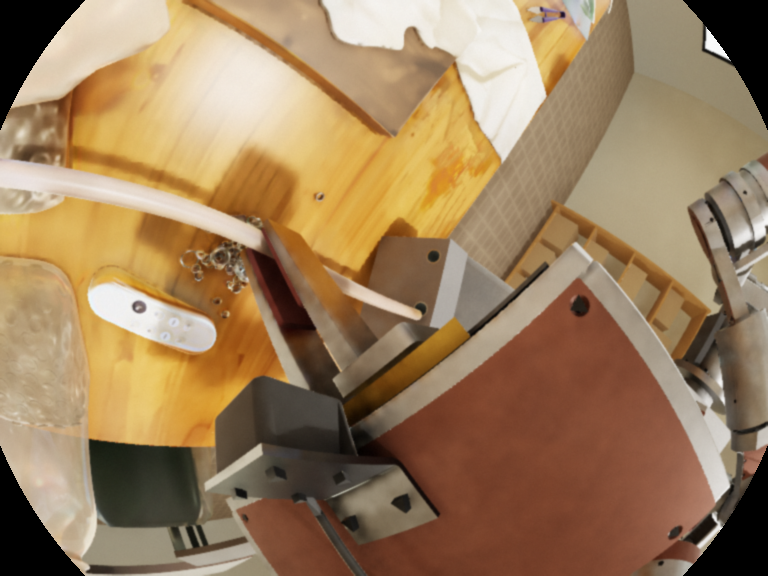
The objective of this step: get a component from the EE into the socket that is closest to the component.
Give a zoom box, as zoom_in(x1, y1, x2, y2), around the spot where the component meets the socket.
zoom_in(360, 270, 460, 370)
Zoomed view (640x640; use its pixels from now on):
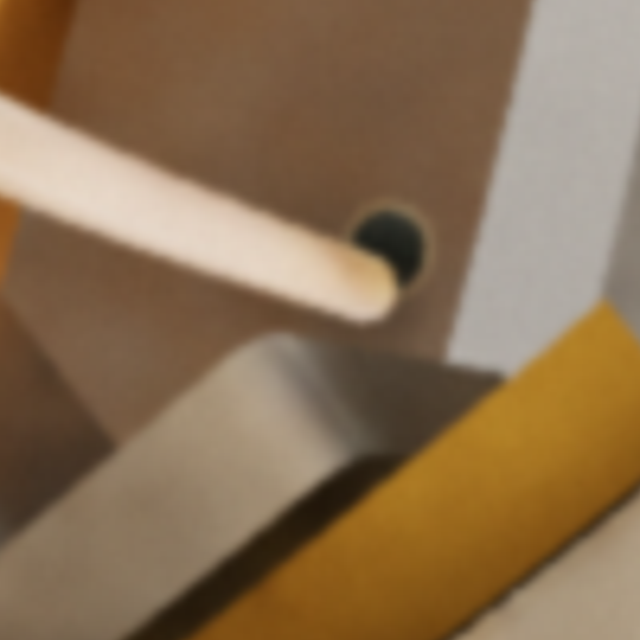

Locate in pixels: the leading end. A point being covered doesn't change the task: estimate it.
(366, 288)

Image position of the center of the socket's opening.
(387, 250)

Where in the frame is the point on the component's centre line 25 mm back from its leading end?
(274, 256)

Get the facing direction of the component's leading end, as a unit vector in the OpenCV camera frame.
[0.53, 0.24, 0.81]

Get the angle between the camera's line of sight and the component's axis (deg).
27

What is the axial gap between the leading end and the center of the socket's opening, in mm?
2.7

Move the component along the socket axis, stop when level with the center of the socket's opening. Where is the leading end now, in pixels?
(376, 292)

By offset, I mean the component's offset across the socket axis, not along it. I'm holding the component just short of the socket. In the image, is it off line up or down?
down

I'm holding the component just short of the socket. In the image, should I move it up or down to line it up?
up

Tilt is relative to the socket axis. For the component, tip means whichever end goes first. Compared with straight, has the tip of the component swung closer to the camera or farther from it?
farther

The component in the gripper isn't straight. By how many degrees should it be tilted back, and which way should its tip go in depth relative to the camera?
5°, tip toward the camera

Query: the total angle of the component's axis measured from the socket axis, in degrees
5
